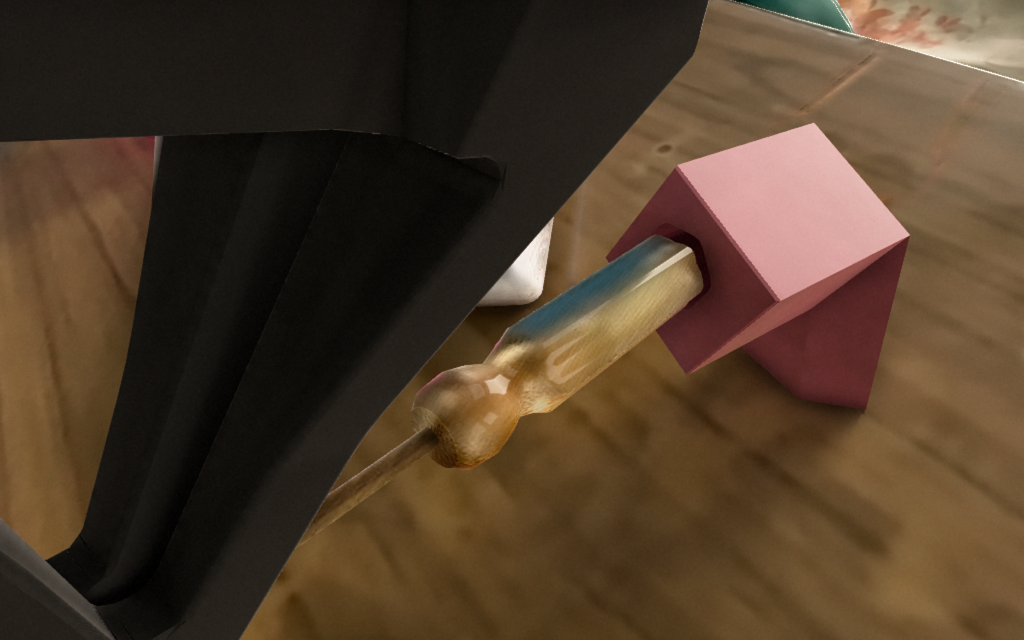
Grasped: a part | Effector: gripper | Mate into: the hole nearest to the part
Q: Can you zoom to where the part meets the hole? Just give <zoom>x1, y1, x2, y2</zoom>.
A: <zoom>400, 110, 760, 470</zoom>
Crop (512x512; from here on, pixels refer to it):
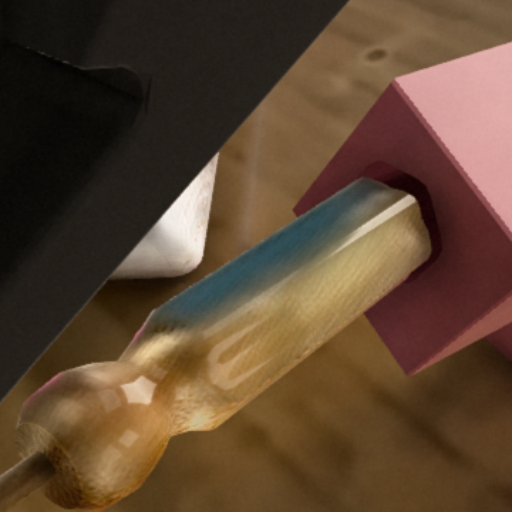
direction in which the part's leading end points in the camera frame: [0.68, -0.43, 0.59]
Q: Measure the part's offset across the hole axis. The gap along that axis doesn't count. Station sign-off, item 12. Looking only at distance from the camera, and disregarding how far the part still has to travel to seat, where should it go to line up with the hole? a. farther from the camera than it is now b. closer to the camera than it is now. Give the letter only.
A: a
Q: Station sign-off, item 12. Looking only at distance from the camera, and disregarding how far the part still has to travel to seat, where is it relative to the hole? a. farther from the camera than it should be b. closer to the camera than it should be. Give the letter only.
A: b
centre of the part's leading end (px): (394, 220)
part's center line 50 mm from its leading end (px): (96, 432)
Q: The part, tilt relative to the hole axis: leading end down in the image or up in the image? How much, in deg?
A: up, 9°
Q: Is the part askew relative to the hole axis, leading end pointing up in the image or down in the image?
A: up
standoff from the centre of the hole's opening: 1.5 mm
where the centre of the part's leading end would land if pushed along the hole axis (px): (402, 217)
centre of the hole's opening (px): (391, 222)
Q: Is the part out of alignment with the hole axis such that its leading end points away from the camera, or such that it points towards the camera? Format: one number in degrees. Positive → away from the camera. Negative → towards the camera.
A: 6
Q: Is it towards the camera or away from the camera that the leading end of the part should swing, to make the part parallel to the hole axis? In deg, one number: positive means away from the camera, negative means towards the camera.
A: -6
